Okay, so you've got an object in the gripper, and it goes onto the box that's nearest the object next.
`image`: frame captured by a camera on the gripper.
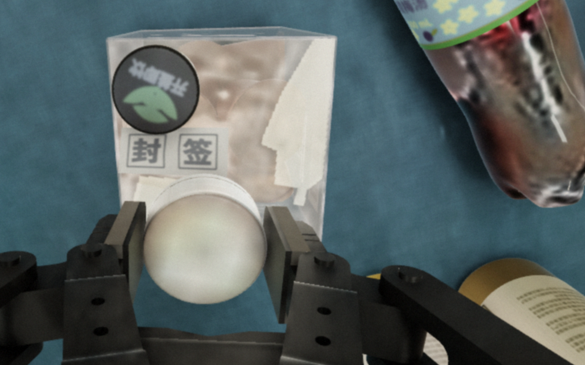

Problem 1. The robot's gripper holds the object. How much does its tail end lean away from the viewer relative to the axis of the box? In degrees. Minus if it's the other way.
-1
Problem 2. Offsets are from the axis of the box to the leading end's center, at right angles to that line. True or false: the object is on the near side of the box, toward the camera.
False
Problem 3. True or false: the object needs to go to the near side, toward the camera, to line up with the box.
True
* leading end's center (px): (203, 227)
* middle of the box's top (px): (221, 150)
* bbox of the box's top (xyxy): [104, 30, 339, 249]
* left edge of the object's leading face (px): (147, 233)
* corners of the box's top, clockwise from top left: (104, 38), (339, 30), (322, 245), (123, 249)
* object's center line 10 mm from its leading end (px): (203, 239)
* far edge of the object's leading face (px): (209, 277)
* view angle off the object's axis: 25°
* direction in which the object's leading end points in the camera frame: [0.02, -0.33, 0.94]
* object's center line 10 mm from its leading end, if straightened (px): (204, 240)
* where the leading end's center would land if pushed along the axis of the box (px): (202, 207)
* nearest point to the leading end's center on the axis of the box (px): (225, 164)
